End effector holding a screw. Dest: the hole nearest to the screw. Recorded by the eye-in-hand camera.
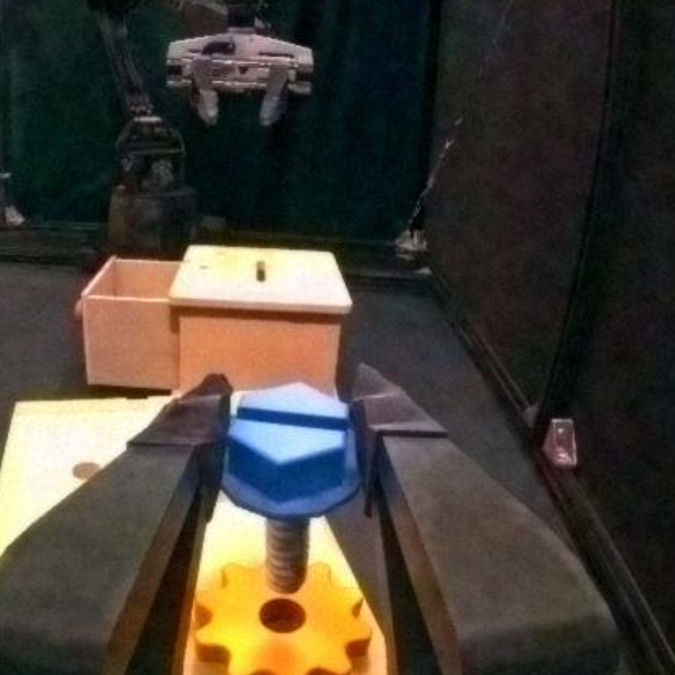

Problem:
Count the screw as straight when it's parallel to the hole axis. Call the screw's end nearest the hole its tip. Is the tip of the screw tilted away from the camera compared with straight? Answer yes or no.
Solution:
yes

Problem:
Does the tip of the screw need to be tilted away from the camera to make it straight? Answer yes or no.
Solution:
no

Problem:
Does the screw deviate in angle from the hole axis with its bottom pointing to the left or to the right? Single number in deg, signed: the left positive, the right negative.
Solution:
-3

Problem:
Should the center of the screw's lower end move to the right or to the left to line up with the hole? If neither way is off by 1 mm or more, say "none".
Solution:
none

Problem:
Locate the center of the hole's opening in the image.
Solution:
(282,615)

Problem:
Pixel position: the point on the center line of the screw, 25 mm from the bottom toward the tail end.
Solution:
(287,522)

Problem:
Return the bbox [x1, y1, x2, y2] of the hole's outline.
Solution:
[259, 598, 305, 633]

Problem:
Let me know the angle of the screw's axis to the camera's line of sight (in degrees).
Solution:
35

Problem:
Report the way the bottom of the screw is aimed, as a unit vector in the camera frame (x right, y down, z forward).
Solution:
[0.02, 0.88, 0.47]

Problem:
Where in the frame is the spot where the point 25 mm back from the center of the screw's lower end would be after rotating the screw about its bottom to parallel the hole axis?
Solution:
(294,513)

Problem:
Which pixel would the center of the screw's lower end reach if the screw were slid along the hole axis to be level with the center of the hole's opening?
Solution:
(281,615)
